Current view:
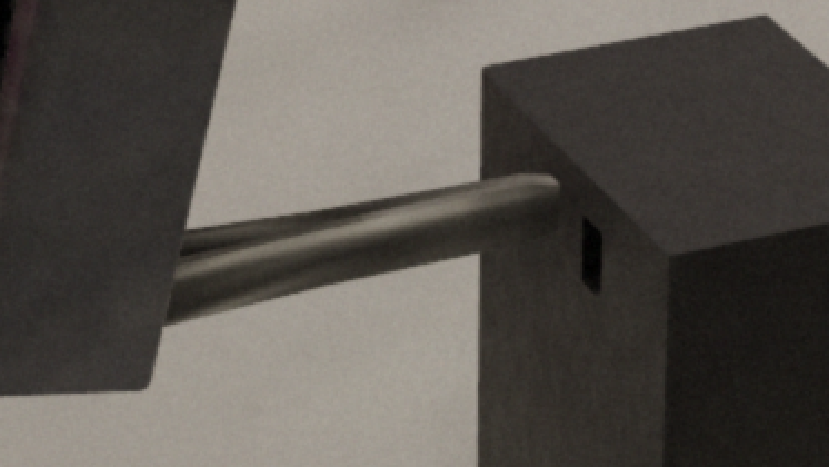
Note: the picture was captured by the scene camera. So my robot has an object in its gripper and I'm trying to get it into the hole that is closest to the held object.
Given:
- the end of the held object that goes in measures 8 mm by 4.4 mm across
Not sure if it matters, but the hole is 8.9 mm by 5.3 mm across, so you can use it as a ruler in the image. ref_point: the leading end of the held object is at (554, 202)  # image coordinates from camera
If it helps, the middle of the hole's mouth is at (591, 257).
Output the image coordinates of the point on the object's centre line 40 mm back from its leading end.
(234, 266)
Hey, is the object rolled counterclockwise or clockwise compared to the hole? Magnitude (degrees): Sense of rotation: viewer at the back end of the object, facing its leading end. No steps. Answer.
clockwise, 4°
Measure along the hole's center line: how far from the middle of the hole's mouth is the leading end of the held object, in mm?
3 mm
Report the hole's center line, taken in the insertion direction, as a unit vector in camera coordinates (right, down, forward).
[0.90, -0.16, 0.41]
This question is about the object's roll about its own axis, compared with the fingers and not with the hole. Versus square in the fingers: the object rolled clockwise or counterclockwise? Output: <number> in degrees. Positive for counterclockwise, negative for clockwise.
1
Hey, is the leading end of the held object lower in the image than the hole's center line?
no
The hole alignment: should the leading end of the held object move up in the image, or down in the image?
down
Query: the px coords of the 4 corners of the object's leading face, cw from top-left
(551, 172), (560, 182), (558, 231), (549, 221)
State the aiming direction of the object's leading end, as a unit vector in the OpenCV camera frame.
[0.90, -0.16, 0.40]
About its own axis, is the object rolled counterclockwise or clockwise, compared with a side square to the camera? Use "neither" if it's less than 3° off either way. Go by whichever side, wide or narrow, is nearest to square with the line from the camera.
clockwise
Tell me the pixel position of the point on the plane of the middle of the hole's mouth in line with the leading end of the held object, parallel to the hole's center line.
(580, 196)
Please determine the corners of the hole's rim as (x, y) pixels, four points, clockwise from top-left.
(583, 214), (602, 234), (600, 300), (581, 281)
